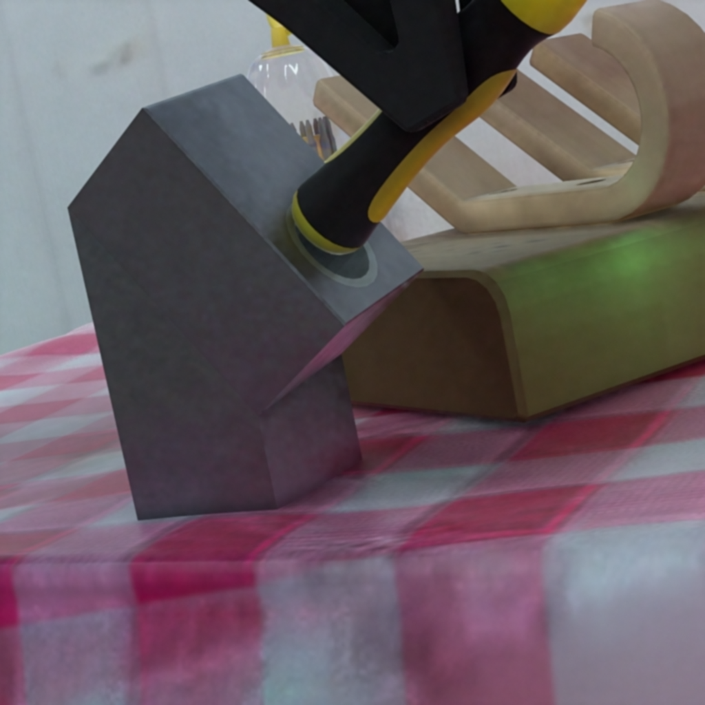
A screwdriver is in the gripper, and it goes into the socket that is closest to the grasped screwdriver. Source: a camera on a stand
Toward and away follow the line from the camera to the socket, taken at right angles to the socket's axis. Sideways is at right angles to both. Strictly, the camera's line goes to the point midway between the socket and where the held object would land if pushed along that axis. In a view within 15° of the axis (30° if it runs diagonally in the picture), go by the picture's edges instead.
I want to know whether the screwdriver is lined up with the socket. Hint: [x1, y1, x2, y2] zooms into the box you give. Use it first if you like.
[170, 20, 570, 420]
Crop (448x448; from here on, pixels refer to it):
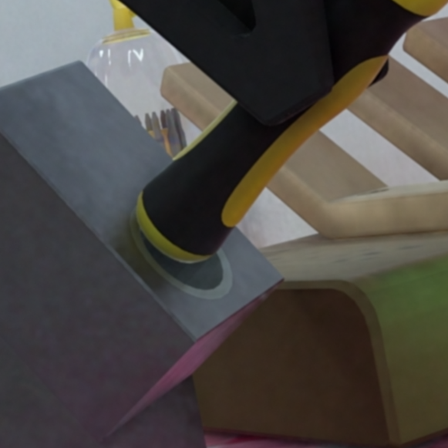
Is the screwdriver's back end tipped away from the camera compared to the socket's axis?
no
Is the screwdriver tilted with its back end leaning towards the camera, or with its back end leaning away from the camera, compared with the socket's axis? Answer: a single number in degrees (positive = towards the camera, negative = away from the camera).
+3
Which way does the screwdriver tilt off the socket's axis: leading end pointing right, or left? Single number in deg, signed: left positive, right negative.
0
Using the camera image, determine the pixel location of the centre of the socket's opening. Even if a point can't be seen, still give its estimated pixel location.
(181,249)
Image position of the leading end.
(167,234)
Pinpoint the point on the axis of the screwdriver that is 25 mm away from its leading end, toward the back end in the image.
(243,149)
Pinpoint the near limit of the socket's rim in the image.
(163,269)
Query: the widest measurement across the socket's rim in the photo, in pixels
104
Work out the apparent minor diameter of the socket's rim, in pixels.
52
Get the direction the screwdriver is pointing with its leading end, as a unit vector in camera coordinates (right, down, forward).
[-0.57, 0.57, 0.59]
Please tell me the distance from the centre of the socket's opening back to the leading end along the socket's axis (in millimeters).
0.4
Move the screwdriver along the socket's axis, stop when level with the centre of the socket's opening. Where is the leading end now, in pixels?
(165,235)
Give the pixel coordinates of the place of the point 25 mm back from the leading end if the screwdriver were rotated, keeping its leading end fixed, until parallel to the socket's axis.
(246,146)
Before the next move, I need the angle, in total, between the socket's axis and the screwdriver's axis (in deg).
3
